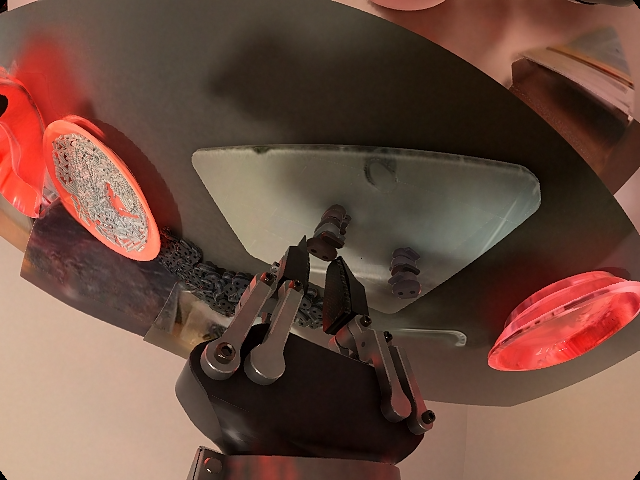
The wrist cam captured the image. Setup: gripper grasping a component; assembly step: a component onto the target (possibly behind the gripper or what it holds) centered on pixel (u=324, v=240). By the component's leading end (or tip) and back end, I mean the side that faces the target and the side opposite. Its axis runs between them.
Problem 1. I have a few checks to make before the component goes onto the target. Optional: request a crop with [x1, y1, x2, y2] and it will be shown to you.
[280, 190, 380, 290]
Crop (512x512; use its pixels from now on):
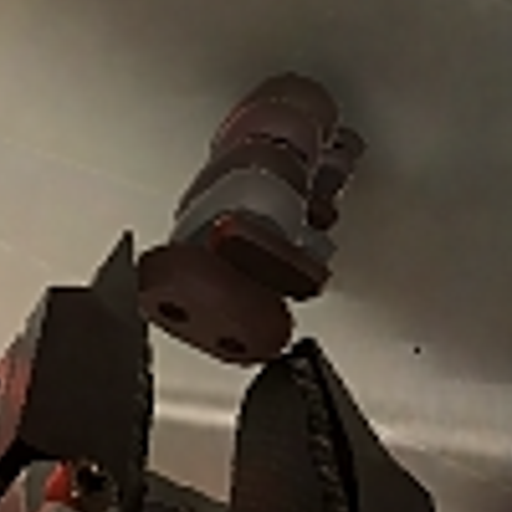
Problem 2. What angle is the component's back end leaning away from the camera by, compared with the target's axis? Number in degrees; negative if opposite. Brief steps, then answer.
Leading end at (219, 282)
10 mm back along its center line: (195, 347)
If it were straight, that would be at (203, 340)
The difference has a component of 10.7 px further from the camera
At about 5.02 px/mm, that's 10.7 / 5.02 = 2.1 mm
Its back end leans asin(2.1 / 10) = 12° that way, so its leading end points nearer to the camera
Answer: +12
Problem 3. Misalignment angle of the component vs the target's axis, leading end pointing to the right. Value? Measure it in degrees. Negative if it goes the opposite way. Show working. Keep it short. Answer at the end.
Leading end at (219, 282)
10 mm back along its center line: (195, 347)
If it were straight, that would be at (203, 340)
The difference has a component of 6.4 px to the left
At about 8.05 px/mm, that's 6.4 / 8.05 = 0.8 mm
Its back end leans asin(0.8 / 10) = 5° that way, so its leading end points to the right
Answer: +5
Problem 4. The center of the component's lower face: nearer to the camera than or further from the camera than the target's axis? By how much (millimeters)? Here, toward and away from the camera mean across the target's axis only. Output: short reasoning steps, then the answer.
Leading end at (219, 282), target at (229, 256)
Gap along the axis ≈ 2.5 mm
Pushed straight on, it lands at (223, 268)
Its miss has a component of 12.7 px further from the camera
Scale that way ≈ 5.21 px/mm
Offset = 12.7 / 5.21 = 2.4 mm
Answer: further, 2.4 mm
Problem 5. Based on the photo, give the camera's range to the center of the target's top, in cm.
17.8 cm
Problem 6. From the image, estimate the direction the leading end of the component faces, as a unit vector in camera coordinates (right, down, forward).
[0.31, -0.81, 0.49]
